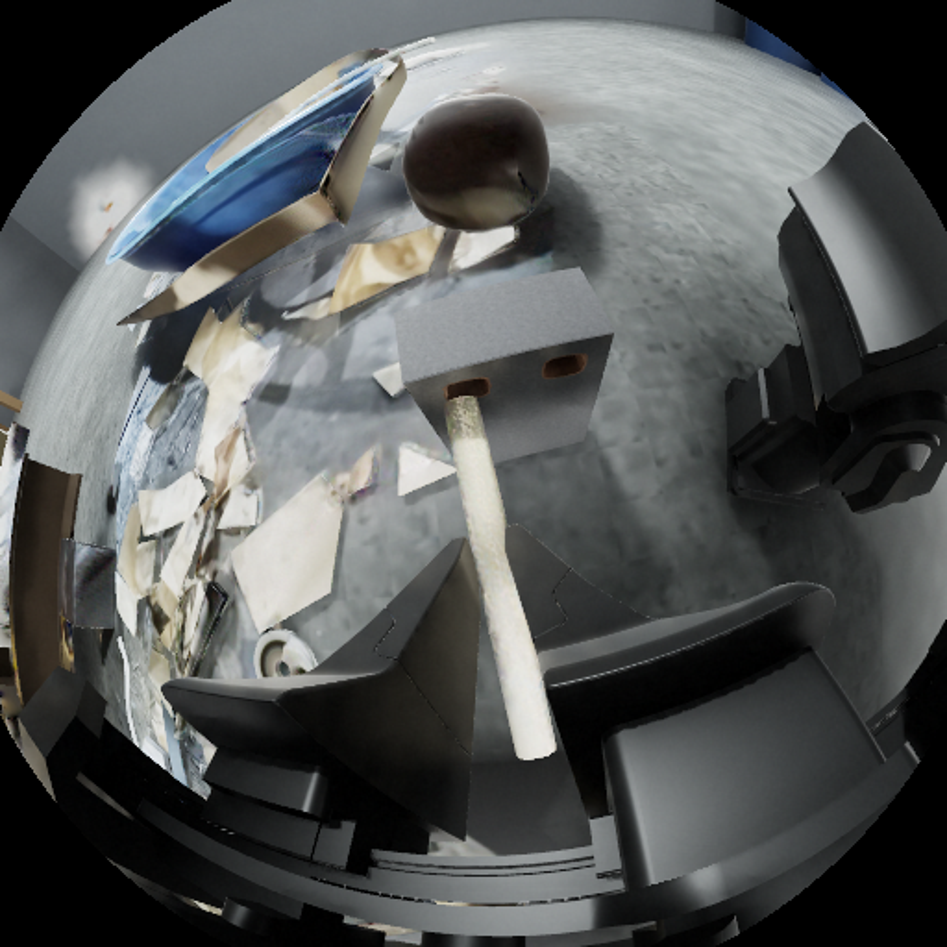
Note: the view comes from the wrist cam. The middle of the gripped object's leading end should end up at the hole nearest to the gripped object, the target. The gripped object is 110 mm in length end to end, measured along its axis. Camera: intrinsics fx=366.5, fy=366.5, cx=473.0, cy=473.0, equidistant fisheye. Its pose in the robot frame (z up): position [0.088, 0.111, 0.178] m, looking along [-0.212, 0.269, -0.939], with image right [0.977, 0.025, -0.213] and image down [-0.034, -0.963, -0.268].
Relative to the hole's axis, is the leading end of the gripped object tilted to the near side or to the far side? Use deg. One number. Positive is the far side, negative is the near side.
+1
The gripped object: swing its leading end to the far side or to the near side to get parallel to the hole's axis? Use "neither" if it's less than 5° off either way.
neither
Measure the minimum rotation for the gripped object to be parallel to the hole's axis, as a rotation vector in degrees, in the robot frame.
[1, 0, 0]
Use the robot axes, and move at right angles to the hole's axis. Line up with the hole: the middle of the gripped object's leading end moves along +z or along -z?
+z
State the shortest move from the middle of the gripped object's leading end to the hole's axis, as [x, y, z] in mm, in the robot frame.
[3.5, 0.8, 3.6]
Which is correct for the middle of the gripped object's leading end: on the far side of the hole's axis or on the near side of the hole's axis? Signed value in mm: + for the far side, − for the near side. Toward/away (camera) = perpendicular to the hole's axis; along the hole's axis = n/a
+4.1
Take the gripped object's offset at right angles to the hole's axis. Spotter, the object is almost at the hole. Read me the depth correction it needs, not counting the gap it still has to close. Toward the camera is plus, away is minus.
+4.1 mm
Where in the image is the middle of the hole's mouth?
(467, 390)
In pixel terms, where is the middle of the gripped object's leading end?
(460, 402)
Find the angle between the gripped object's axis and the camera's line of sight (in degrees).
59°
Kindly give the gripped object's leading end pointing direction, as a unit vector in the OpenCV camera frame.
[-0.20, -0.92, 0.33]
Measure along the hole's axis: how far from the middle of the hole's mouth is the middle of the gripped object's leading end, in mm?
1.4 mm
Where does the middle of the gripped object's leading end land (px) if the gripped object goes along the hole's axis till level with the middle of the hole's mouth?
(459, 398)
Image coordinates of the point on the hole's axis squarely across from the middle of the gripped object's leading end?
(468, 394)
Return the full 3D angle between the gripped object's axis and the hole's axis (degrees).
1°
